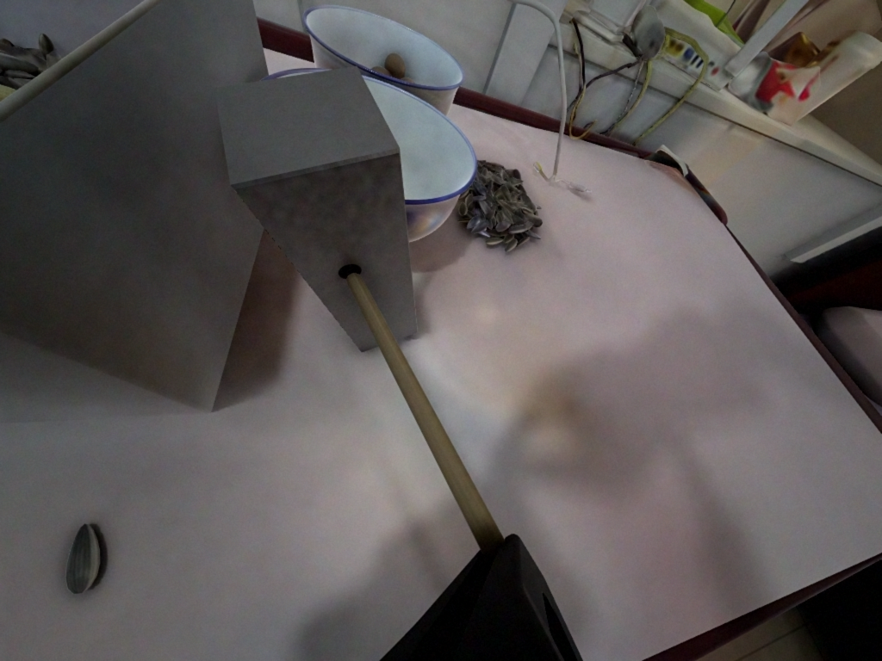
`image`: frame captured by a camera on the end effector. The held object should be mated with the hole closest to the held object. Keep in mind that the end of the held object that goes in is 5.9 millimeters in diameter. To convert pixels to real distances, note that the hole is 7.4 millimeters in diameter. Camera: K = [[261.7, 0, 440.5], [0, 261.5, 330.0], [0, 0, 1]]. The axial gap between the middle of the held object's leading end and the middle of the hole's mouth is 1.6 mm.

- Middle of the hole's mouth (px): [350, 271]
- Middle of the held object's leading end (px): [352, 276]
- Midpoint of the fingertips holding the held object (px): [510, 562]
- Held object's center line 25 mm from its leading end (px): [381, 333]
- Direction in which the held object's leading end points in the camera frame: [-0.49, -0.83, 0.26]

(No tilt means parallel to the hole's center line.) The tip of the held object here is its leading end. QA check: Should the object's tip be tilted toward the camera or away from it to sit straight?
The tip should be tilted 3° away from the camera.

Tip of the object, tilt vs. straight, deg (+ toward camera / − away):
3°

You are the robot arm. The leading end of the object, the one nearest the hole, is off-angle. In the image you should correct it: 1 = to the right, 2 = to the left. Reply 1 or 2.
1

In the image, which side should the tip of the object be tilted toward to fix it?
Right
